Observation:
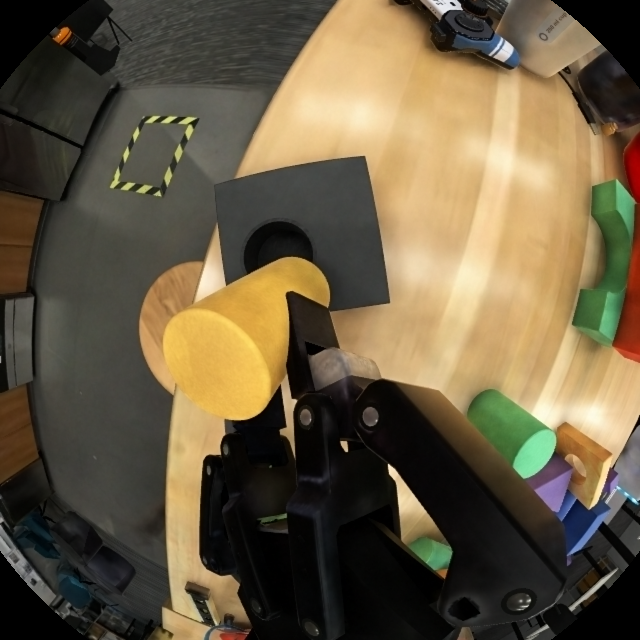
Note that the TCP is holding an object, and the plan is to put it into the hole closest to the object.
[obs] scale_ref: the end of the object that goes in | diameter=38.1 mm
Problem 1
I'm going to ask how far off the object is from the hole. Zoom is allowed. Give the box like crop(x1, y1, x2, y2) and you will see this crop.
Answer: crop(150, 180, 390, 420)
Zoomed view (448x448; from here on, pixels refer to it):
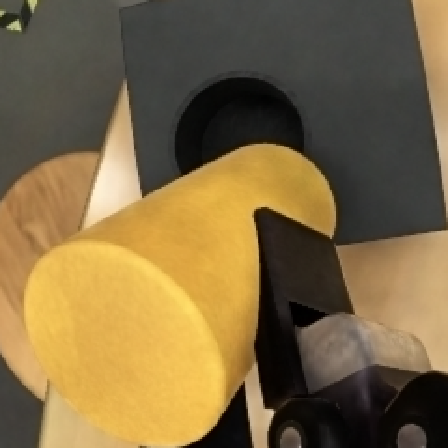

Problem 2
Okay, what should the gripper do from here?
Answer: Swing the object's back end 10.9° to the right and 14.6° toward the top of the picture, pivoting on its leading end. Shift the object 10.4 mm to the left and 19.9 mm toward the top of the picture. Then slide it straight in.

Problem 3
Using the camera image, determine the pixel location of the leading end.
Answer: [269, 210]

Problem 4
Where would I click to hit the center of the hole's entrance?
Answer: [237, 141]

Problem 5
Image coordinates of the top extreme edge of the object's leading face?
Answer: [262, 142]

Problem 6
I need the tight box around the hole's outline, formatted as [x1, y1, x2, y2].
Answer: [174, 77, 304, 208]

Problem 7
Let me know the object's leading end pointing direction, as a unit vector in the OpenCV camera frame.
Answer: [0.24, -0.38, 0.89]

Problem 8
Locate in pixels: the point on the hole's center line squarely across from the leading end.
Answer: [231, 139]

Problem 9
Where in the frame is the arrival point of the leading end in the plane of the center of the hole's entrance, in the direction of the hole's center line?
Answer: [273, 209]

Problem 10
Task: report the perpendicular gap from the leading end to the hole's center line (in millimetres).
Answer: 22.4
